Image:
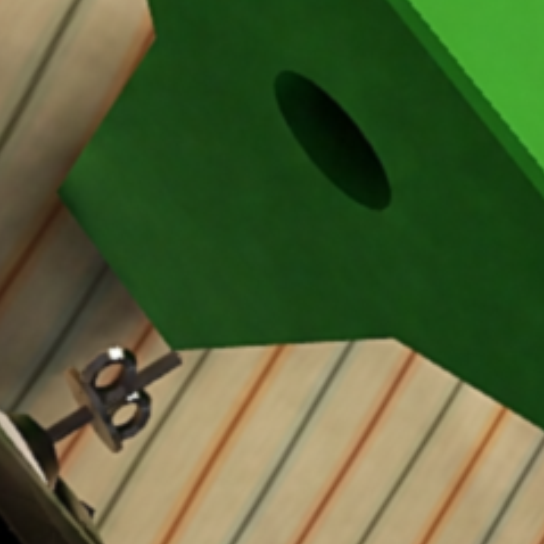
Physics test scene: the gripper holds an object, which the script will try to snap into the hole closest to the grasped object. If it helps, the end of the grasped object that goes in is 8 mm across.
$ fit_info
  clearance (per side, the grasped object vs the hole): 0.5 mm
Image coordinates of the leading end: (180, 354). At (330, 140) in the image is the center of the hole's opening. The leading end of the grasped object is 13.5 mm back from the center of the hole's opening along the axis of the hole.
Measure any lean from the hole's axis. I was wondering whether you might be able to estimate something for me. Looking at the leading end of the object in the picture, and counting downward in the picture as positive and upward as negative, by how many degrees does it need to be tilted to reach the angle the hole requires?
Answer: -5°

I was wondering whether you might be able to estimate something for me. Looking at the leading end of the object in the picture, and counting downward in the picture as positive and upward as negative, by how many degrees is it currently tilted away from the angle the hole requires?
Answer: +5°

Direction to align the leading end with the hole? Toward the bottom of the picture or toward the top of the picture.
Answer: Up

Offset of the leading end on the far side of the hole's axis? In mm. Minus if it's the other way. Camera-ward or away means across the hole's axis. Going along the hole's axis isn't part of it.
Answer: 0
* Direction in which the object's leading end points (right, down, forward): [0.86, -0.49, 0.17]
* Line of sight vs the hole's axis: 71°
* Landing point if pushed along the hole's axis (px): (383, 202)
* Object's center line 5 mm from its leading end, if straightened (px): (102, 413)
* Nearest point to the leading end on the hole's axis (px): (129, 289)
